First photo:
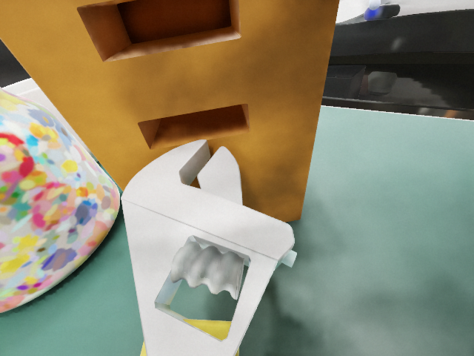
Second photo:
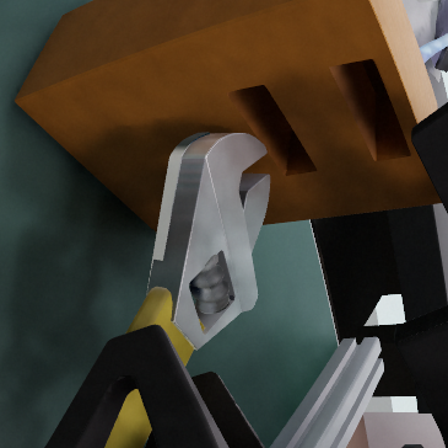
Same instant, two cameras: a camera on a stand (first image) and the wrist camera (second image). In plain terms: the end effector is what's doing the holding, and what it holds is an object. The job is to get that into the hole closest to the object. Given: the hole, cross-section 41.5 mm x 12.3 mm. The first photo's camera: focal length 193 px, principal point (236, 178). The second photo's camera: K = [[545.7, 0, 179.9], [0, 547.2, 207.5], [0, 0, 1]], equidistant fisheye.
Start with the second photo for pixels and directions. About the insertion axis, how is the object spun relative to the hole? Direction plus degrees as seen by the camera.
CW 4°

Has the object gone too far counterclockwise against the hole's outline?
No

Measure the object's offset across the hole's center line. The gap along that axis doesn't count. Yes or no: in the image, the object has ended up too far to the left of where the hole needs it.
Yes

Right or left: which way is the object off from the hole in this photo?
It's off to the left.

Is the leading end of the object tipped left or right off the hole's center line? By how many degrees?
13° right

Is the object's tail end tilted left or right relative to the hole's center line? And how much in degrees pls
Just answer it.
13° left

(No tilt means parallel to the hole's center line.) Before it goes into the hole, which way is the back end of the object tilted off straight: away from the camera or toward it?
The back end is tilted 3° toward the camera.

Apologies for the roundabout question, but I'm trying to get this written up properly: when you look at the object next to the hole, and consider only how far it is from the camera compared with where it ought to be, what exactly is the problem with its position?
It's too far from the camera

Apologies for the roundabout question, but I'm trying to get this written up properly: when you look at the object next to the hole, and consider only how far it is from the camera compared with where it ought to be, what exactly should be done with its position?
Move it closer to the camera
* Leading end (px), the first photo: (201, 148)
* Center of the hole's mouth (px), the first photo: (196, 127)
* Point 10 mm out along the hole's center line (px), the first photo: (195, 142)
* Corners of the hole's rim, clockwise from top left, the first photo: (135, 122), (247, 102), (250, 132), (150, 150)
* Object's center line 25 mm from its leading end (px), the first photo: (191, 202)
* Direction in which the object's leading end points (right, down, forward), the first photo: [0.03, -0.80, 0.60]
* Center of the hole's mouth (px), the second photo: (275, 134)
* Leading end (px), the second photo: (251, 144)
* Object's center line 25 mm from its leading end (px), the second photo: (219, 204)
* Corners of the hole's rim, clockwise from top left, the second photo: (225, 93), (263, 83), (318, 170), (284, 176)
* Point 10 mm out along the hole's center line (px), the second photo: (270, 159)
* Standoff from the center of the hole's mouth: 2.3 mm
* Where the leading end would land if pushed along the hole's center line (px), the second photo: (252, 139)
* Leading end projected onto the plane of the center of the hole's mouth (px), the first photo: (202, 144)

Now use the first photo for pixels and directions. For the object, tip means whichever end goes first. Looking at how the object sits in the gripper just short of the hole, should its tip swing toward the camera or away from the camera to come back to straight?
Its tip should swing 12° away from the camera.

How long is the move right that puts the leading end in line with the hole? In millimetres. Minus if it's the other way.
-2.5

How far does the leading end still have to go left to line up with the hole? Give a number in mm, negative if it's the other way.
2.5
